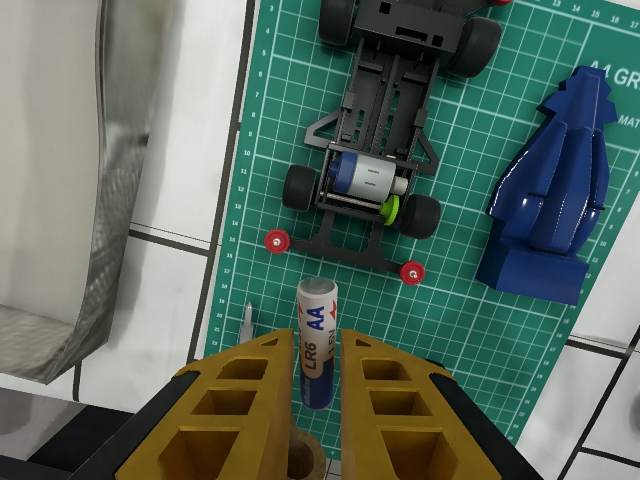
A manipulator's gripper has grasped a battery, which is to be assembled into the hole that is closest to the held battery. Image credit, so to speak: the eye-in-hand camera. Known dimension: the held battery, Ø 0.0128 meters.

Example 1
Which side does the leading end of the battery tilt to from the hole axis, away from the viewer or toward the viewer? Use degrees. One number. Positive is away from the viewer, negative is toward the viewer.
11
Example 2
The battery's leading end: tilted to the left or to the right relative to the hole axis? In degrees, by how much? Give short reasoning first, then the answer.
Leading end at (316, 396)
50 mm back along its center line: (317, 283)
If it were straight, that would be at (348, 276)
The difference has a component of 26.8 px to the left
At about 3.04 px/mm, that's 26.8 / 3.04 = 8.8 mm
Its tail end leans asin(8.8 / 50) = 10° that way, so its leading end points to the right
So: right, 10 degrees
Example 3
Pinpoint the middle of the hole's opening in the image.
(296, 458)
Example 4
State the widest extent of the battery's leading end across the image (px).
33 px
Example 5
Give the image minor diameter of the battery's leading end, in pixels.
31 px
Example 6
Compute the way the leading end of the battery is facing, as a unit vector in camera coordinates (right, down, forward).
[-0.01, 0.93, 0.36]
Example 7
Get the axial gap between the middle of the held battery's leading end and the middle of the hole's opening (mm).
30.6 mm
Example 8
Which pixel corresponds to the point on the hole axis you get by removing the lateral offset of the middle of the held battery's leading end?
(312, 395)
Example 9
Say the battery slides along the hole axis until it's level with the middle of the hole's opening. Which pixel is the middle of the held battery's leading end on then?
(300, 458)
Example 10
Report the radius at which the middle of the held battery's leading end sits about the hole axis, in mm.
1.7 mm
